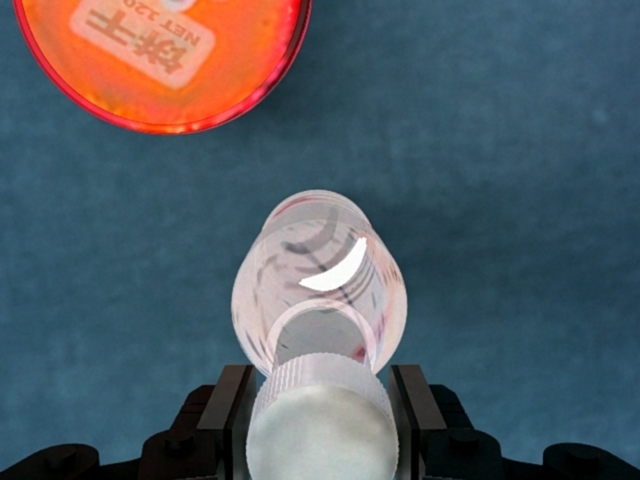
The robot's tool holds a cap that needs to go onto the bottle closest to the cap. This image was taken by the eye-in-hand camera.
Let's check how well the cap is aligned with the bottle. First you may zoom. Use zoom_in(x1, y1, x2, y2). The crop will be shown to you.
zoom_in(170, 200, 450, 480)
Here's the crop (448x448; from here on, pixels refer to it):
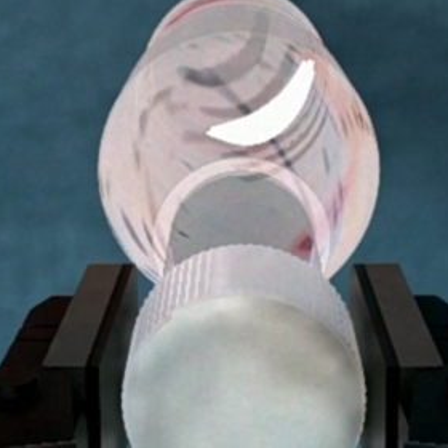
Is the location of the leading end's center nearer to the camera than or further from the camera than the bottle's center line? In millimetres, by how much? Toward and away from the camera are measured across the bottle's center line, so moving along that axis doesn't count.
Further, 4.2 mm
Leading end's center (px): (243, 349)
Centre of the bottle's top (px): (241, 245)
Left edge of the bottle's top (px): (151, 249)
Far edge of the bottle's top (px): (244, 331)
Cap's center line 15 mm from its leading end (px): (244, 399)
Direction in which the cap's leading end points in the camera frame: [0.00, -0.17, 0.99]
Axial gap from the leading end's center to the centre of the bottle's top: 34.0 mm
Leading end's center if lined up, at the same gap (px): (244, 322)
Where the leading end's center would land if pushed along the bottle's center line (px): (241, 268)
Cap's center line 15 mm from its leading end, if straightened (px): (245, 397)
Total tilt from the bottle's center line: 1°
